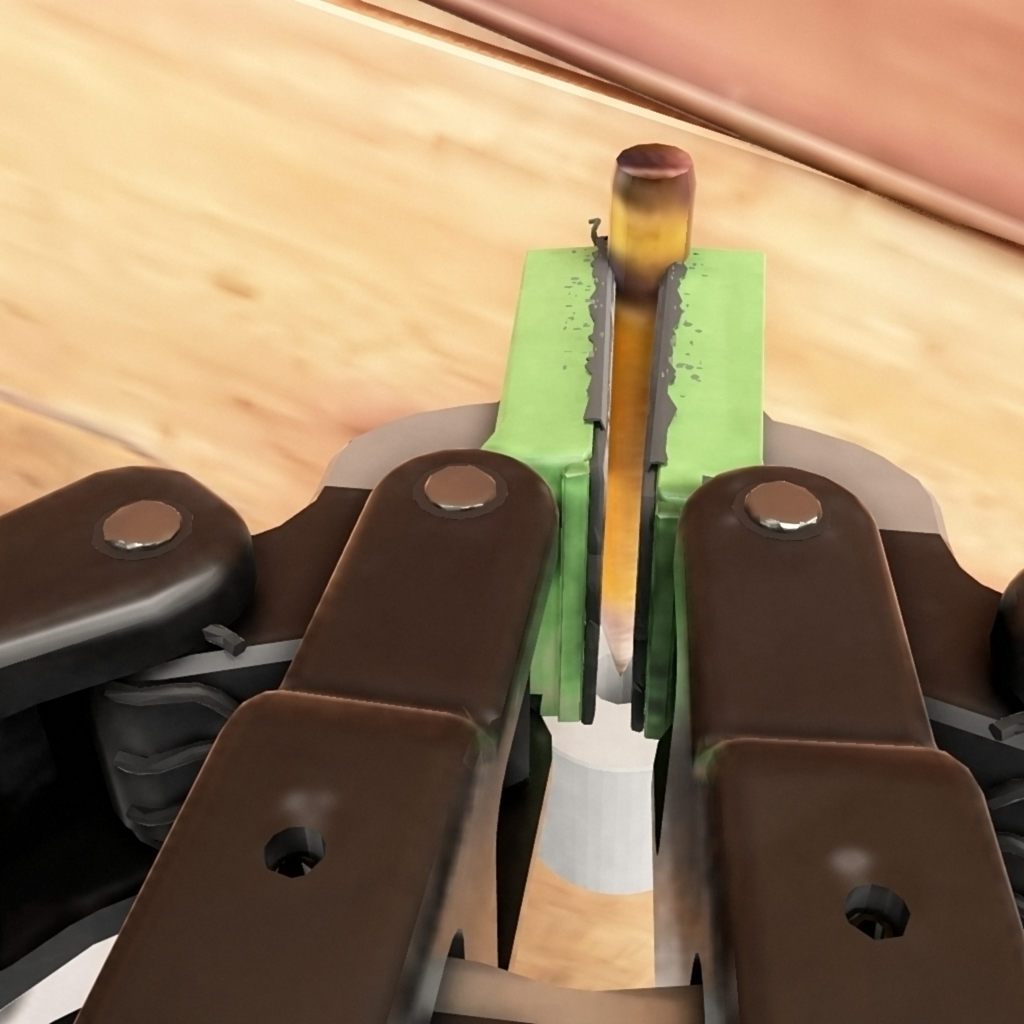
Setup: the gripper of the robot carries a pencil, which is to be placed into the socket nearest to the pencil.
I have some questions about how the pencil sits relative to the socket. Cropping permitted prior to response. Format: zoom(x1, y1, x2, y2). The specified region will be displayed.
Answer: zoom(460, 470, 840, 850)
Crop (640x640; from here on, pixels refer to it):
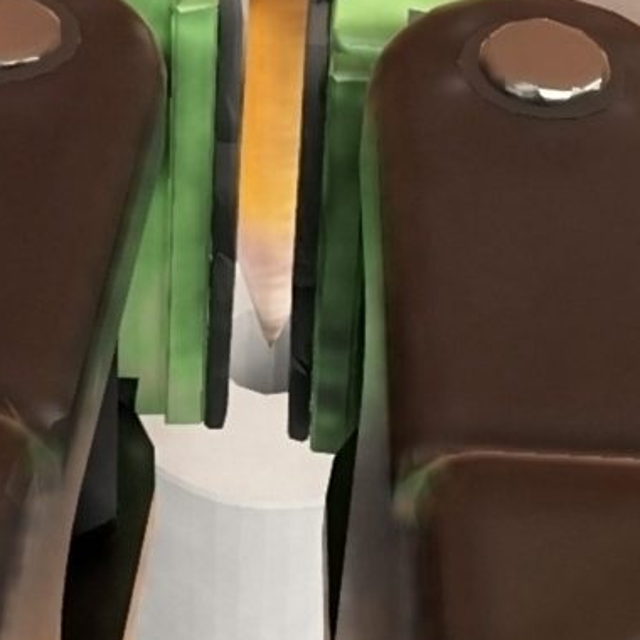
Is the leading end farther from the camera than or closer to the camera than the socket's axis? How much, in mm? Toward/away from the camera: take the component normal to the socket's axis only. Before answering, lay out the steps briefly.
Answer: Leading end at (269, 348), socket at (271, 349)
Gap along the axis ≈ 9.6 mm
Pushed straight in, it lands at (266, 428)
Its miss has a component of 78.3 px closer to the camera
Scale that way ≈ 10.57 px/mm
Offset = 78.3 / 10.57 = 7.4 mm
So: closer, 7.4 mm
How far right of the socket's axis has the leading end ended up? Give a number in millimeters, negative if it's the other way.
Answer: -0.1
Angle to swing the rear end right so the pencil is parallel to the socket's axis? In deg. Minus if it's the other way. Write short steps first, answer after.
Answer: Leading end at (269, 348)
30 mm back along its center line: (289, 41)
If it were straight, that would be at (281, 47)
The difference has a component of 7.4 px right
At about 16.22 px/mm, that's 7.4 / 16.22 = 0.5 mm
Its rear end leans asin(0.5 / 30) = 1° that way, so its leading end points left
So: -1
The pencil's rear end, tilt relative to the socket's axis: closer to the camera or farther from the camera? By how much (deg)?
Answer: farther, 1 degree
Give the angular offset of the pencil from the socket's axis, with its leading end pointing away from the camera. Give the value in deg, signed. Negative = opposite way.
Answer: -1
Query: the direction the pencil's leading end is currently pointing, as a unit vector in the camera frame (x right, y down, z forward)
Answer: [0.02, 0.73, 0.69]
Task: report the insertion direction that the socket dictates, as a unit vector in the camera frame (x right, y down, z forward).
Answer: [0.04, 0.71, 0.70]
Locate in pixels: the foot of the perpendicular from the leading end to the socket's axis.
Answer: (274, 269)
